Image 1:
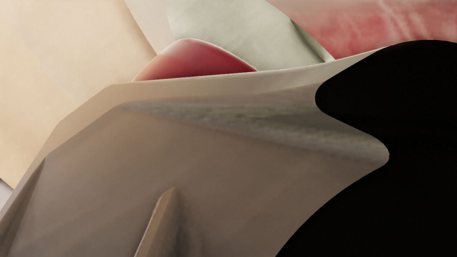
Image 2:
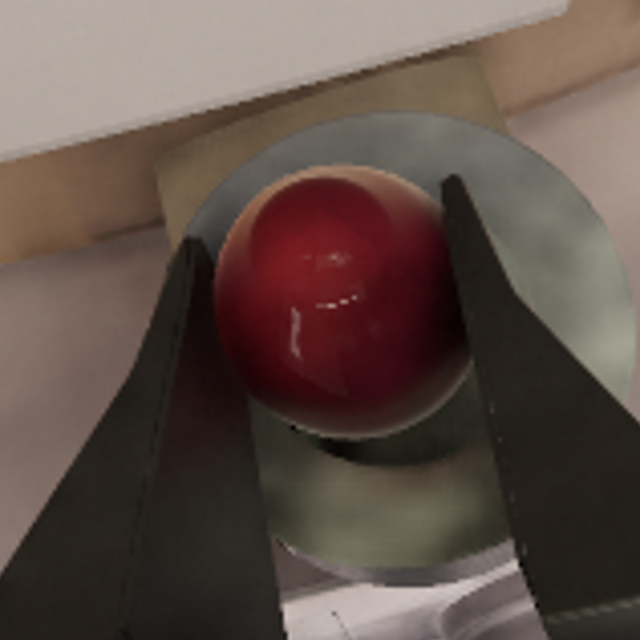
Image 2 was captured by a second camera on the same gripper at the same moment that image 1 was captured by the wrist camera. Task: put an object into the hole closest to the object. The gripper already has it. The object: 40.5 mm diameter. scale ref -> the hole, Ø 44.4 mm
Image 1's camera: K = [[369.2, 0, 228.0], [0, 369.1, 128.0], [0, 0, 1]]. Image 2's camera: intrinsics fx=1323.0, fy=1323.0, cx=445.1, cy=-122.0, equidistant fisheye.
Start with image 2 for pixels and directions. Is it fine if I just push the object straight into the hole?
No. Move the object 4.8 mm right and 3.3 mm to the near side. Then slide it straight in.
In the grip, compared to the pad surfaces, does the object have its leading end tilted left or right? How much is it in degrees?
6.7° left
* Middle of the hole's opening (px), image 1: (266, 105)
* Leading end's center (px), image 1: (263, 129)
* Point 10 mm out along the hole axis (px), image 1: (221, 150)
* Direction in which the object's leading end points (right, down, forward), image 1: [0.68, -0.70, 0.22]
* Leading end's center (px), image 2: (355, 315)
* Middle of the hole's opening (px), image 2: (391, 328)
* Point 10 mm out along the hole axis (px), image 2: (387, 311)
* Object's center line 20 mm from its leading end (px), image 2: (338, 280)
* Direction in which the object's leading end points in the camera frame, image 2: [0.06, 0.55, 0.83]
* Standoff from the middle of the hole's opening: 1.4 mm
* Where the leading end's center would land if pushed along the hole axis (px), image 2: (356, 317)
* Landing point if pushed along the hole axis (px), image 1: (268, 123)
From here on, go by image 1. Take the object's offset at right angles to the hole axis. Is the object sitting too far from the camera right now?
Yes
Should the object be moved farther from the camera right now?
No
